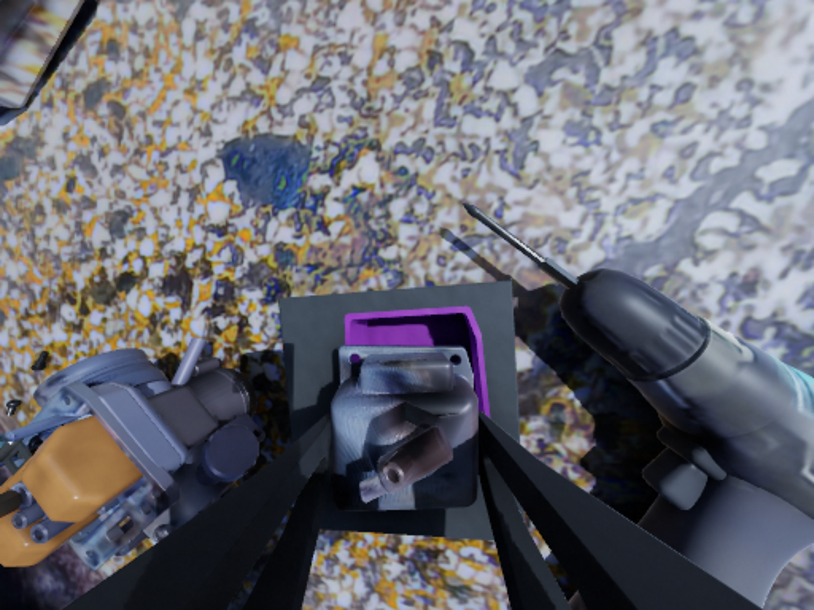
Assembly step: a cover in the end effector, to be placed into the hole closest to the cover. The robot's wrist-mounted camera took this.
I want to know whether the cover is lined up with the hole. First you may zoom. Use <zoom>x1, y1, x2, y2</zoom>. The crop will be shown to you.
<zoom>230, 240, 600, 610</zoom>
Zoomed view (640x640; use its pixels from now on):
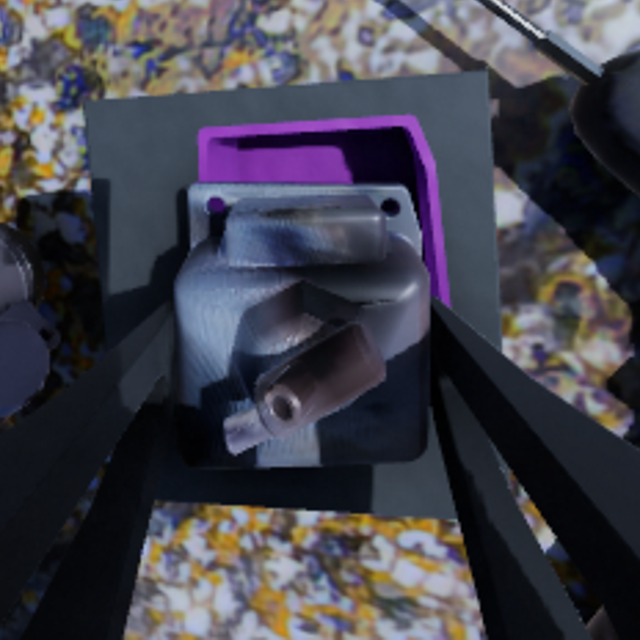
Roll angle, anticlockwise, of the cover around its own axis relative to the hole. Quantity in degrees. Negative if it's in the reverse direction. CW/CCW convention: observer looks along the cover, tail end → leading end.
-5
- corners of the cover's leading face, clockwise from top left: (189, 180), (425, 183), (418, 438), (189, 437)
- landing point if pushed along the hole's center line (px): (308, 300)
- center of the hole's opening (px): (322, 259)
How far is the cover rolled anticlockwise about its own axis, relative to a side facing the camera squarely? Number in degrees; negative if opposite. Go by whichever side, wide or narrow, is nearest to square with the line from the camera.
-2
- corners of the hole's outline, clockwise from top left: (202, 138), (432, 124), (448, 386), (223, 381)
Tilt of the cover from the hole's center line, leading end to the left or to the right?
left
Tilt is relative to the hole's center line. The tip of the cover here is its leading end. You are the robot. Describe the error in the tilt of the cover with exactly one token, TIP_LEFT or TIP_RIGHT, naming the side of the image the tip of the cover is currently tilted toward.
TIP_LEFT
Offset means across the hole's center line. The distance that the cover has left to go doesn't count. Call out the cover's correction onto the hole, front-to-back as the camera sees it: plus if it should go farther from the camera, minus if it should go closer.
-12.1 mm
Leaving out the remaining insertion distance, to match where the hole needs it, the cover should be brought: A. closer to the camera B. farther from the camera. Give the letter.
A
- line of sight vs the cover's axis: 28 degrees
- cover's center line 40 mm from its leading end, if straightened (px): (272, 438)
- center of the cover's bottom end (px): (305, 311)
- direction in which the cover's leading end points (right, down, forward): [-0.01, -0.05, 1.00]
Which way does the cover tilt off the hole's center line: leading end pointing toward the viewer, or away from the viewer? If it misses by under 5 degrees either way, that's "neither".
neither
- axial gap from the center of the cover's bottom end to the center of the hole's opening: 5.8 mm
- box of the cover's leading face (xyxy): [189, 180, 425, 438]
